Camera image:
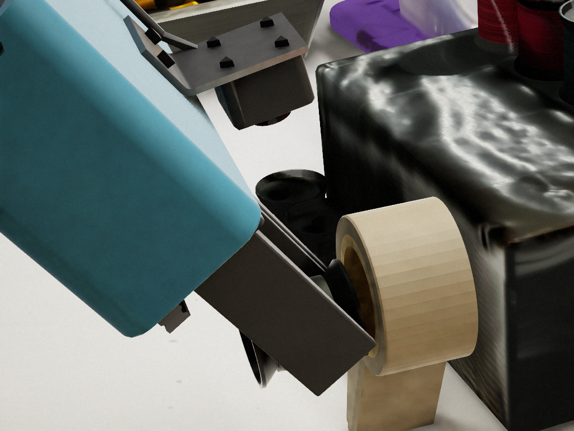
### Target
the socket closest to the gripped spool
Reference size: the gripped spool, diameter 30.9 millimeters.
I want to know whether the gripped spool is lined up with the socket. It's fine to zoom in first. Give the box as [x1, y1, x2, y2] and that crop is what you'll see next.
[180, 181, 430, 431]
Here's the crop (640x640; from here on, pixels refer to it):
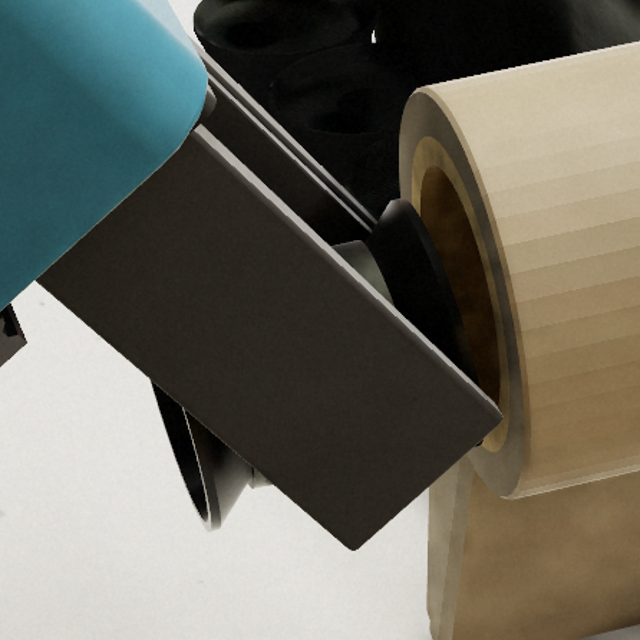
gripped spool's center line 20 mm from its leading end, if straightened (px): (279, 356)
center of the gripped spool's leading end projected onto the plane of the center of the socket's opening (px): (468, 315)
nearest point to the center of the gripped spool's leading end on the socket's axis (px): (430, 300)
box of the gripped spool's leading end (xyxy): [396, 197, 484, 445]
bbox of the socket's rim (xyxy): [420, 166, 500, 422]
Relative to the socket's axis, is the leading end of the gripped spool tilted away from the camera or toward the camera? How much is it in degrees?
3 degrees toward
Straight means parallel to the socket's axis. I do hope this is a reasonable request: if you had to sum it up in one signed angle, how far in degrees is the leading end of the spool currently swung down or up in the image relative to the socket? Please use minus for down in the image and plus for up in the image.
+5°
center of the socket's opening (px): (459, 294)
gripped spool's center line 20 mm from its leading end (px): (281, 371)
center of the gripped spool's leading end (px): (439, 321)
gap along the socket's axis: 0.36 cm
